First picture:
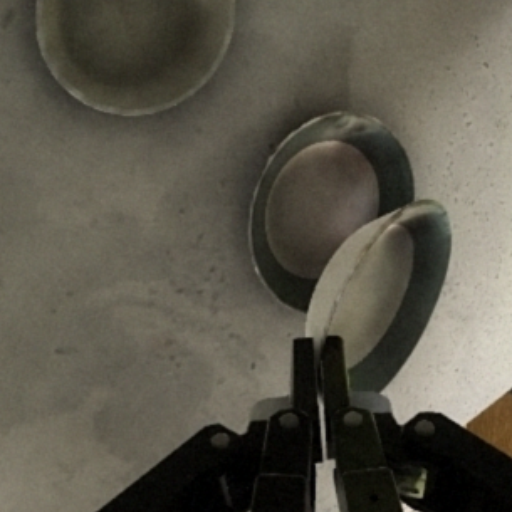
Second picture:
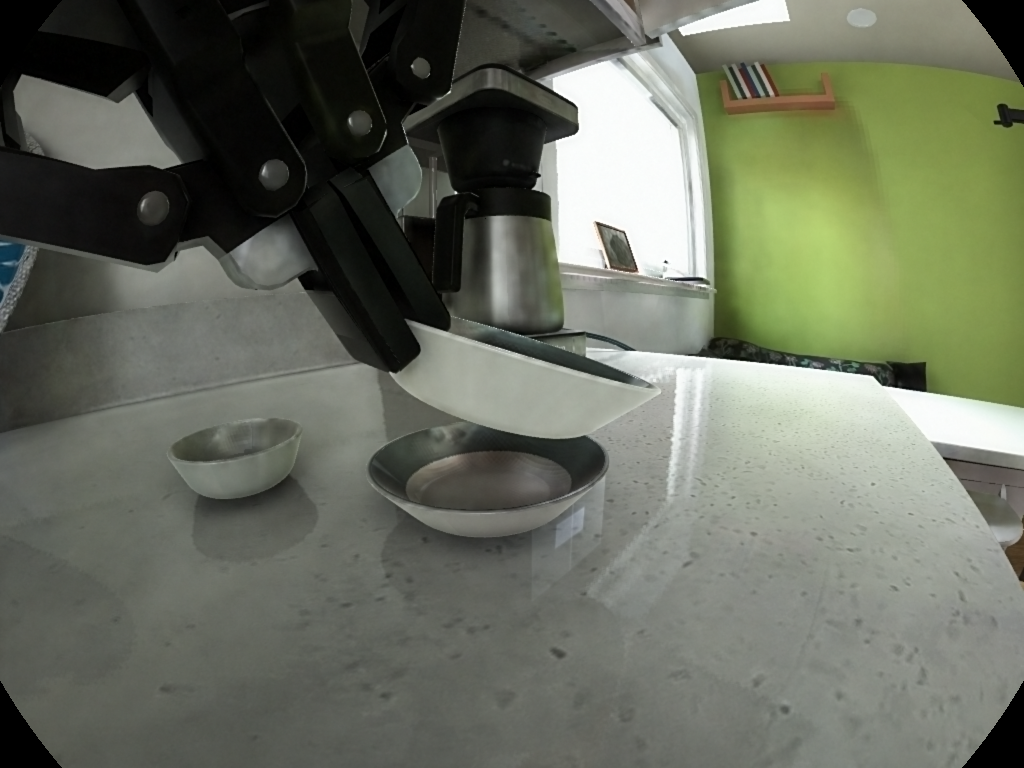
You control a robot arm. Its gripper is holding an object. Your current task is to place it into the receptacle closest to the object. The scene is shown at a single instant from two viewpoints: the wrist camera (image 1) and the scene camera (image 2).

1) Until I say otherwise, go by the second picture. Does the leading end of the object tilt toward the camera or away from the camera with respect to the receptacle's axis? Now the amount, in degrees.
toward, 1°

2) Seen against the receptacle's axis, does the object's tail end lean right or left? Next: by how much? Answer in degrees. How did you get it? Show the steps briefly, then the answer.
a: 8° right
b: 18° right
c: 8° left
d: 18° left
Leading end at (489, 404)
20 mm back along its center line: (509, 338)
If it were straight, that would be at (487, 335)
The difference has a component of 22.1 px right
At about 3.53 px/mm, that's 22.1 / 3.53 = 6.3 mm
Its tail end leans asin(6.3 / 20) = 18° that way, so its leading end points left
So: b

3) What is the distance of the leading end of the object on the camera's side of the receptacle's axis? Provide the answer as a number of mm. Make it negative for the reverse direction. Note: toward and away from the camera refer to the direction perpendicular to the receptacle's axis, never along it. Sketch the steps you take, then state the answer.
The second picture: leading end at (489, 404), receptacle at (487, 454)
The first picture: leading end at (350, 291), receptacle at (341, 215)
Let g be the gap along the axis, d the offset away from the second picture's camera, and s the offset to the right in the second picture
s ≈ 1.5 mm
In the second picture it looks 14.4 mm out along the axis: 0.93 g + 0.36 d = 14.4
In the first picture it looks 26.9 mm across the axis (down is positive): -0.97 d + 0.24 s = 26.9
Solving: g = 26.1 mm, d = -27.4 mm
So: 27.4

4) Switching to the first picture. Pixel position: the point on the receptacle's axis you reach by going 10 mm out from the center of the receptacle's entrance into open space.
(356, 220)

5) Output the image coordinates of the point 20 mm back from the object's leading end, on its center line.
(393, 312)

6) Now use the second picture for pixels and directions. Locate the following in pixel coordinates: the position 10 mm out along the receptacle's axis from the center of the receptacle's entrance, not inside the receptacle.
(486, 428)

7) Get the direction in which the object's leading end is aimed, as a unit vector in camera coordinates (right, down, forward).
[-0.29, 0.94, 0.15]

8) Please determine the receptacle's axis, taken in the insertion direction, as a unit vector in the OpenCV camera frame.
[0.02, 0.98, 0.20]

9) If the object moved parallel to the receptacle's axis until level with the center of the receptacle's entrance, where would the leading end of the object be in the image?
(492, 485)

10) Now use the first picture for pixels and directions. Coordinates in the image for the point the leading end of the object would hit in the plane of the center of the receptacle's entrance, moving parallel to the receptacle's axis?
(312, 272)
